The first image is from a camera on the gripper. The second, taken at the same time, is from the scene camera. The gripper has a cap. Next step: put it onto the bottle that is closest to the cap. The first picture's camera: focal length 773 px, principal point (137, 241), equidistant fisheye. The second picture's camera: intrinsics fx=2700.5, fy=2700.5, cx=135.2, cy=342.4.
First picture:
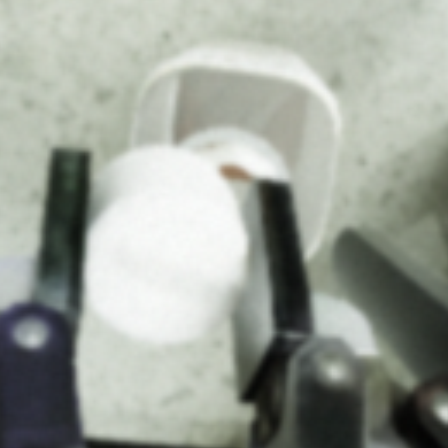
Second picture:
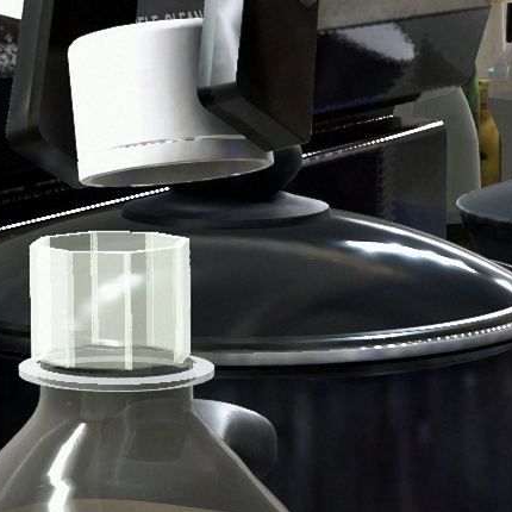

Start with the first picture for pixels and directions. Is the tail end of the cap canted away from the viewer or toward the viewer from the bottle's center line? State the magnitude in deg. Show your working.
Leading end at (159, 219)
20 mm back along its center line: (165, 264)
If it were straight, that would be at (146, 249)
The difference has a component of 10.1 px away from the viewer
At about 5.38 px/mm, that's 10.1 / 5.38 = 1.9 mm
Its tail end leans asin(1.9 / 20) = 5° that way, so its leading end points toward the viewer
Answer: 5 deg away

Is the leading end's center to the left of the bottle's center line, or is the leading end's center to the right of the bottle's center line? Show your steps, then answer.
Leading end at (159, 219), bottle at (226, 217)
Gap along the axis ≈ 11.2 mm
Pushed straight on, it lands at (165, 206)
Its miss has a component of 61.4 px to the left
Scale that way ≈ 4.69 px/mm
Offset = 61.4 / 4.69 = 13.1 mm
Answer: Left

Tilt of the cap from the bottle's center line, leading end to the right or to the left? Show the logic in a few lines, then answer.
Leading end at (159, 219)
20 mm back along its center line: (165, 264)
If it were straight, that would be at (146, 249)
The difference has a component of 22.1 px to the right
At about 5.69 px/mm, that's 22.1 / 5.69 = 3.9 mm
Its tail end leans asin(3.9 / 20) = 11° that way, so its leading end points to the left
Answer: Left
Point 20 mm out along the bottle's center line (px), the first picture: (222, 244)
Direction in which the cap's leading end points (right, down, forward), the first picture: [-0.03, -0.42, 0.91]
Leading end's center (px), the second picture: (177, 175)
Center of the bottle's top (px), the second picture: (109, 240)
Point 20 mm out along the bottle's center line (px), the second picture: (107, 117)
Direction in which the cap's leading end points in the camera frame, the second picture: [0.11, 0.99, -0.03]
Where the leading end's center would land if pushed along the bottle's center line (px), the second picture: (178, 245)

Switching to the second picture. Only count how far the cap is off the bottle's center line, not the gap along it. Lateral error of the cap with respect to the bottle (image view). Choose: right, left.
Right
